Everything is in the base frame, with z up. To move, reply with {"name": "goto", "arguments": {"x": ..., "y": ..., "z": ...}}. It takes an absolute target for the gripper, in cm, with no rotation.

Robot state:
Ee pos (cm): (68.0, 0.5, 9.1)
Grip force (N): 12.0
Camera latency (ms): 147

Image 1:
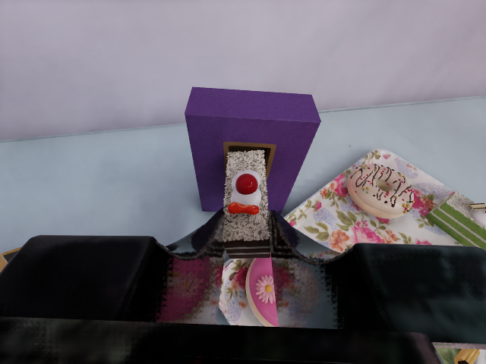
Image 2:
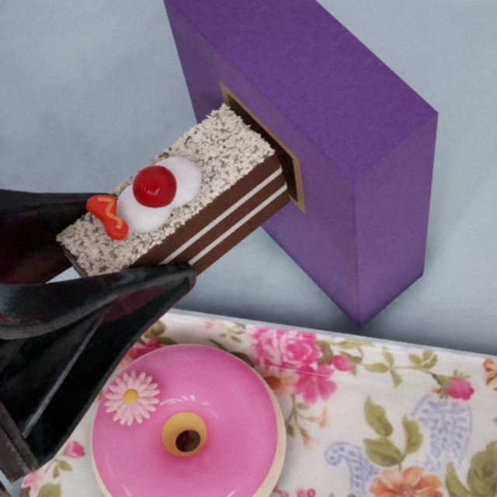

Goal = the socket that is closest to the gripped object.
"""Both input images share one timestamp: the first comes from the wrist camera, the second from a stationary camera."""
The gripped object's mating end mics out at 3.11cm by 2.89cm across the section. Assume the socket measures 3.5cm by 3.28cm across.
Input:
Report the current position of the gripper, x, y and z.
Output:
(68.0, 0.5, 9.1)

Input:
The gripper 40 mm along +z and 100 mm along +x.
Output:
{"name": "goto", "arguments": {"x": 78.0, "y": 0.5, "z": 13.1}}
